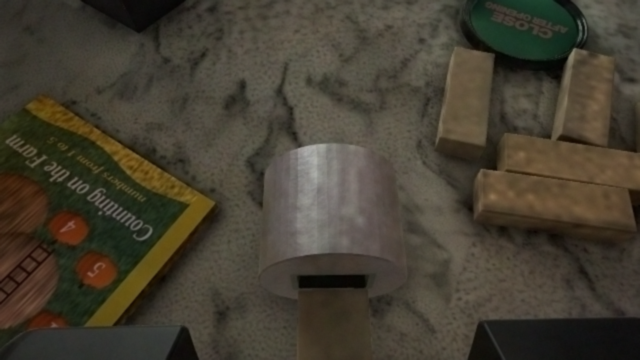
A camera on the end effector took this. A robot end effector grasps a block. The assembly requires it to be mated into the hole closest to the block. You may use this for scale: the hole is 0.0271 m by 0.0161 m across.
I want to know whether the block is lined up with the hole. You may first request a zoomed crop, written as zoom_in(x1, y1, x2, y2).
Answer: zoom_in(260, 210, 410, 360)
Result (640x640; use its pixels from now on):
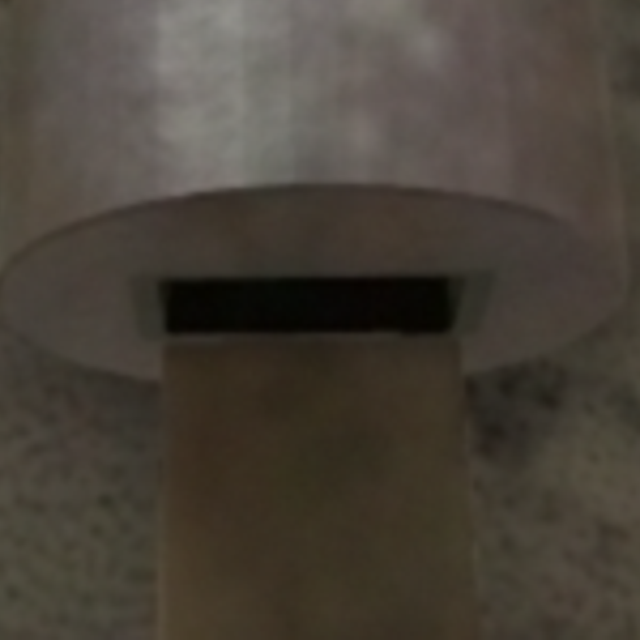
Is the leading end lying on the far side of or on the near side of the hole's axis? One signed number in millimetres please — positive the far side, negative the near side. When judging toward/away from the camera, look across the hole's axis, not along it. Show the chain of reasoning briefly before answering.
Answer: Leading end at [312, 359], hole at [310, 306]
Gap along the axis ≈ 5.7 mm
Pushed straight in, it lands at [310, 296]
Its miss has a component of 9.5 px to the near side
Scale that way ≈ 3.5 px/mm
Offset = 9.5 / 3.5 = 2.7 mm
Answer: -2.7
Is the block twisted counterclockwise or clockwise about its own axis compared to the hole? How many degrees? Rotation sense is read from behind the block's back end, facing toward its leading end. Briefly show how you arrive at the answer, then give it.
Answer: Across its leading end, its midline runs from [168, 363] to [457, 356]
Matched to the hole, that would run from [167, 361] to [457, 357]
So it's rolled about 2° counterclockwise
Answer: Counterclockwise, 2 degrees
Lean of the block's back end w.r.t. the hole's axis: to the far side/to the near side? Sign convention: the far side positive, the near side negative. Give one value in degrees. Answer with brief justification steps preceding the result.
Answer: If it were straight, the block would be seen about 74° from end-on
It's seen about 73° from end-on
Its back end leans 74 - 73 = 1° to the near side, so its leading end points to the far side
Answer: -1
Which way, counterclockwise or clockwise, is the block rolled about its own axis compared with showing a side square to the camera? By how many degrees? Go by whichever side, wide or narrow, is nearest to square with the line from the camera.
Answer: Counterclockwise, 1 degree
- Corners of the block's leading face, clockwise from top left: [160, 337], [461, 330], [453, 380], [174, 386]
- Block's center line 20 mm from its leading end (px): [319, 601]
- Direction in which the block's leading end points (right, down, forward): [-0.01, -0.85, 0.52]
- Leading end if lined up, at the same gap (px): [312, 368]
